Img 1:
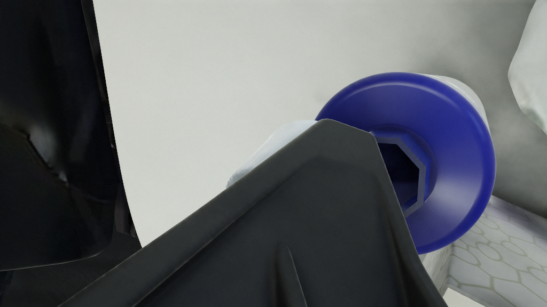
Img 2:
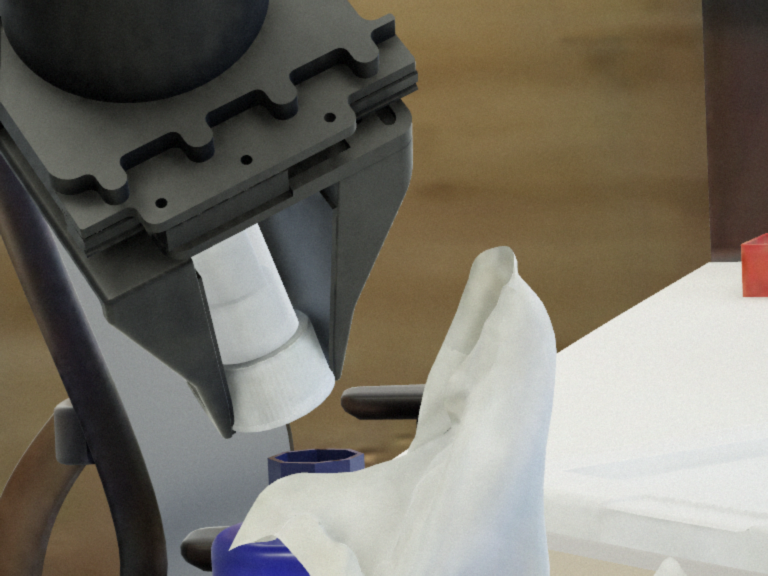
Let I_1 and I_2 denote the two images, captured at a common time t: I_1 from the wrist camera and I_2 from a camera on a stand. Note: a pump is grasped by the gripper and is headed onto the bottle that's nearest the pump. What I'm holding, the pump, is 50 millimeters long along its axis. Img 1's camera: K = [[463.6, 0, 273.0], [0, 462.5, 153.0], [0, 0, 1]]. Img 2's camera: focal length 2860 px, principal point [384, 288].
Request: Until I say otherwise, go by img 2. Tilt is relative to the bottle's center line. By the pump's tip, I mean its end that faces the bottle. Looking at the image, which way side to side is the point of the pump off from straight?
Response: Right

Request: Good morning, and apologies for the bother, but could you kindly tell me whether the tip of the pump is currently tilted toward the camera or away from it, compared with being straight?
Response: Away

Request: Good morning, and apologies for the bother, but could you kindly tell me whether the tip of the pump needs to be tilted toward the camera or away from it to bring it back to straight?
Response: Toward

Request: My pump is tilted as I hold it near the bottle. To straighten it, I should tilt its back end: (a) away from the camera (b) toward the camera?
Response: a

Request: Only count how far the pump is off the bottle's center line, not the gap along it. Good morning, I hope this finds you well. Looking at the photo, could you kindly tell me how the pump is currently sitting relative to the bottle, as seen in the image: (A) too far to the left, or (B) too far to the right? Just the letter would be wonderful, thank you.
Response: A

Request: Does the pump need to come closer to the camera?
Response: Yes.
